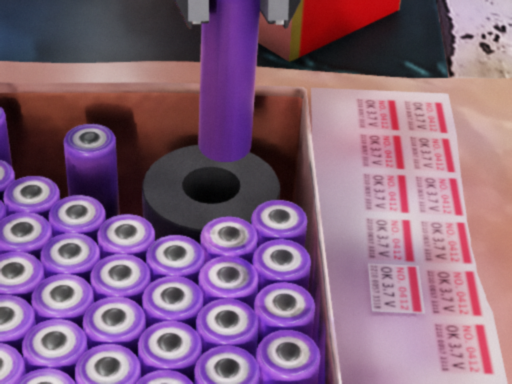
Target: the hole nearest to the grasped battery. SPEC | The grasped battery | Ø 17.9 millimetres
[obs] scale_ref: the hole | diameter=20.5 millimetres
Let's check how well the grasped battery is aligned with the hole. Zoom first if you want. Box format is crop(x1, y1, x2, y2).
crop(50, 0, 350, 300)
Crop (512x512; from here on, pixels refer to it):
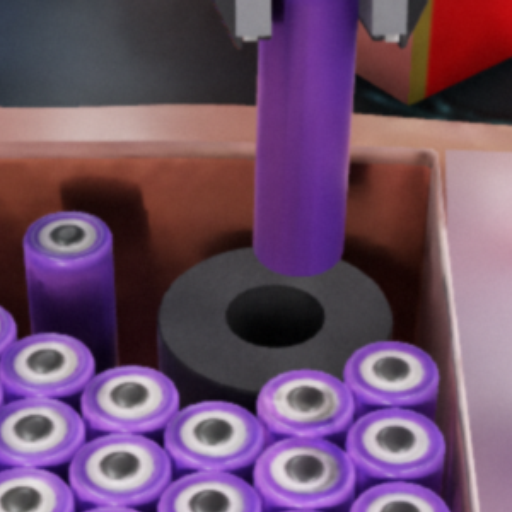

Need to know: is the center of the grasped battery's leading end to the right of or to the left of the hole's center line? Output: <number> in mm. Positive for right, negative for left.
4.3

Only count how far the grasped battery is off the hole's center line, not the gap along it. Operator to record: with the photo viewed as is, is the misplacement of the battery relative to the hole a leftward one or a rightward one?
Rightward

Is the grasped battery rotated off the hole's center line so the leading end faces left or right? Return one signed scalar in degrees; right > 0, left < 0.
-1

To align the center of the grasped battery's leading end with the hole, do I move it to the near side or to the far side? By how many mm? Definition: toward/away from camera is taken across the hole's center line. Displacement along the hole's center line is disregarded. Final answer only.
far side, 1.9 mm

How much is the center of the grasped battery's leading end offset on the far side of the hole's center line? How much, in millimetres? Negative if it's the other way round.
-1.9

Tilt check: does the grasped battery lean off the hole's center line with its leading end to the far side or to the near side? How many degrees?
near side, 1°

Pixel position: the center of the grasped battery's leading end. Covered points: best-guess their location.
(298, 252)

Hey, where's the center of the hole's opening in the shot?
(275, 315)

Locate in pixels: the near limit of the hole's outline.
(274, 348)

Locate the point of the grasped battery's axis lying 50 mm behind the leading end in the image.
(308, 33)

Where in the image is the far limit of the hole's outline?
(276, 284)

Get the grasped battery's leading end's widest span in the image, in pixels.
90 px

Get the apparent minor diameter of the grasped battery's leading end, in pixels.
54 px

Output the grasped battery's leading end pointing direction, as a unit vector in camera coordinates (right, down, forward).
[-0.06, 0.78, 0.63]

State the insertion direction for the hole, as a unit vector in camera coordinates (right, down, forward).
[-0.04, 0.77, 0.64]

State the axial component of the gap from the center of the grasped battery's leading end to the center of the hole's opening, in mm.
18.2 mm

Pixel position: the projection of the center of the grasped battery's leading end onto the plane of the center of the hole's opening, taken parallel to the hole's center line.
(296, 321)

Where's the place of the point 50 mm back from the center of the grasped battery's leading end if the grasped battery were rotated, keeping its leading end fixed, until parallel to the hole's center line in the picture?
(304, 34)

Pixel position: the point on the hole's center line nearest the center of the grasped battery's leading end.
(276, 245)

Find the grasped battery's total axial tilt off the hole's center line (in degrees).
1°
